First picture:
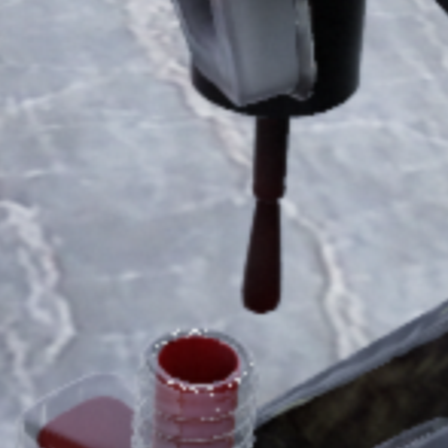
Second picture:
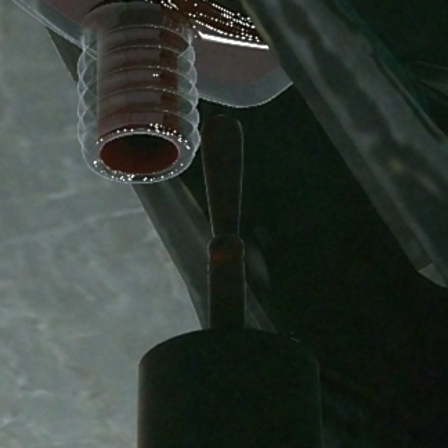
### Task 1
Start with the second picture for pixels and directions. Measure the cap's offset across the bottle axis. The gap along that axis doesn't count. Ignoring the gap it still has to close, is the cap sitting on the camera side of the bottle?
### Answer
Yes
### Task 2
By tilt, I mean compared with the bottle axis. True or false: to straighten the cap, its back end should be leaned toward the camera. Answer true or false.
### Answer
false
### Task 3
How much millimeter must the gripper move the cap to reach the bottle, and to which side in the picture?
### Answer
7.8 mm to the left
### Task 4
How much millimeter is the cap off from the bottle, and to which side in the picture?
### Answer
7.8 mm to the right
